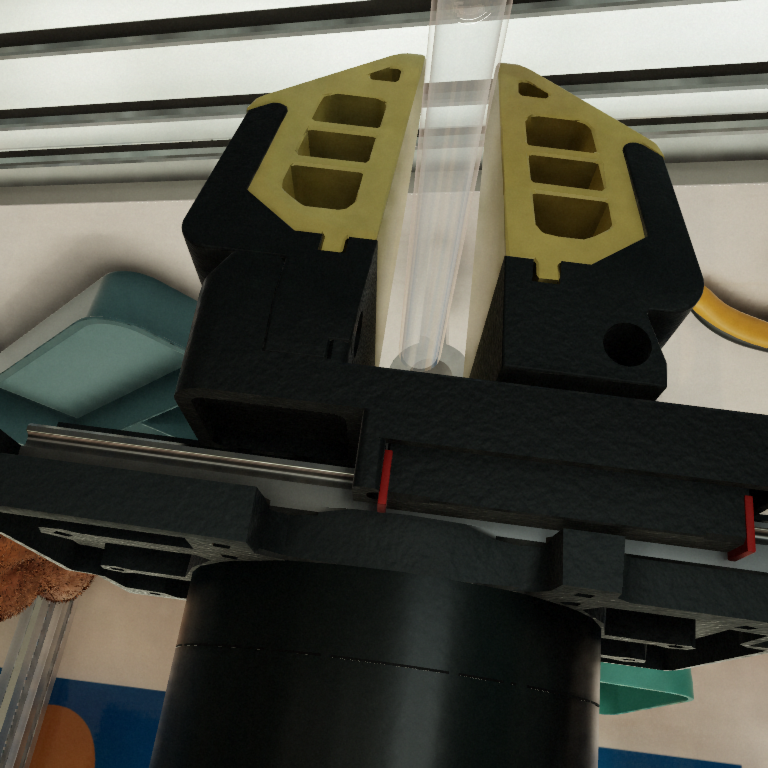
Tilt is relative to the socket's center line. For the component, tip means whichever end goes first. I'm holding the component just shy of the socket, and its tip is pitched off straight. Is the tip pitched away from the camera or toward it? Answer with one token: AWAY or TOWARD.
AWAY

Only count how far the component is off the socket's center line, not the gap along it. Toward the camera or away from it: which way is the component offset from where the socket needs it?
Toward

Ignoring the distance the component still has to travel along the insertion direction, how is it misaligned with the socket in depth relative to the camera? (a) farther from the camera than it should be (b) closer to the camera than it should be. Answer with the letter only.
b

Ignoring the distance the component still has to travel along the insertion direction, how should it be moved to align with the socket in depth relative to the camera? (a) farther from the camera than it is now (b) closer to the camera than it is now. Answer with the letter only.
a

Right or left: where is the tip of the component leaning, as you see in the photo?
left

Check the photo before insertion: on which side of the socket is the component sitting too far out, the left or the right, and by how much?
The left, 3.0 mm

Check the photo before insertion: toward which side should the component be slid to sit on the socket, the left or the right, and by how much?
The right, 3.0 mm

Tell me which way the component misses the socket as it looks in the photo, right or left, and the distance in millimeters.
Left, 3.0 millimeters
